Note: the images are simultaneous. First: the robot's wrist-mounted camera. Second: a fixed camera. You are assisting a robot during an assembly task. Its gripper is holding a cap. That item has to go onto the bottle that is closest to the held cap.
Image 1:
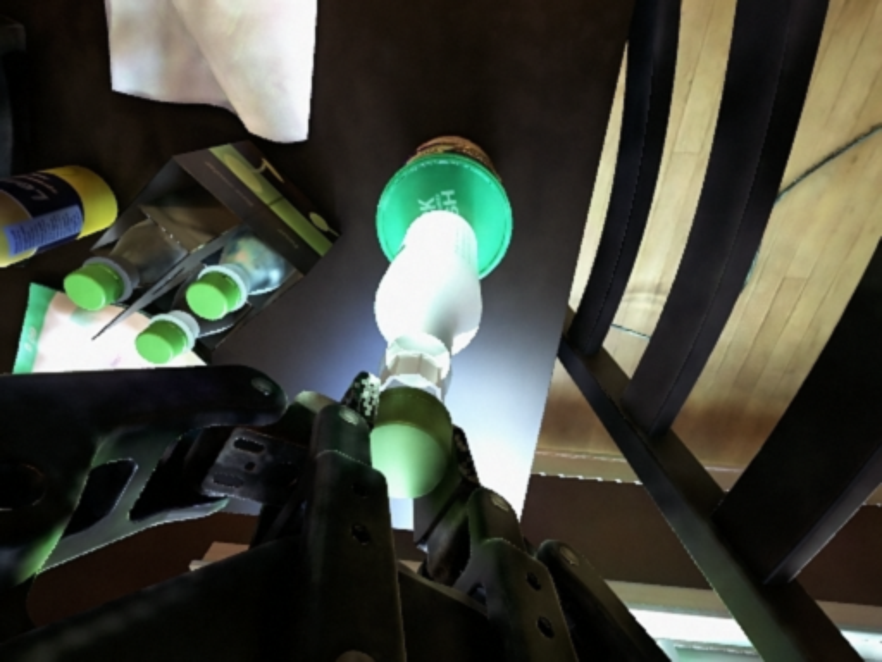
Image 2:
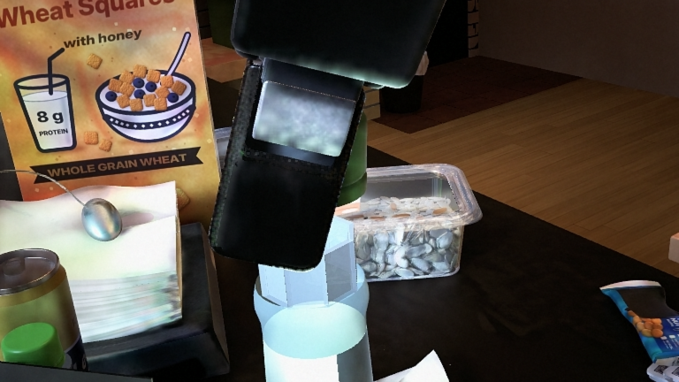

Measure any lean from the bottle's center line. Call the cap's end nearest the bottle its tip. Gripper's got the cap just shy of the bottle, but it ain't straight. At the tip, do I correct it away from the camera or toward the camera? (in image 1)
Toward
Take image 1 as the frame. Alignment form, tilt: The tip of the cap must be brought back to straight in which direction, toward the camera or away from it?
The tip must be brought back 4° toward the camera.
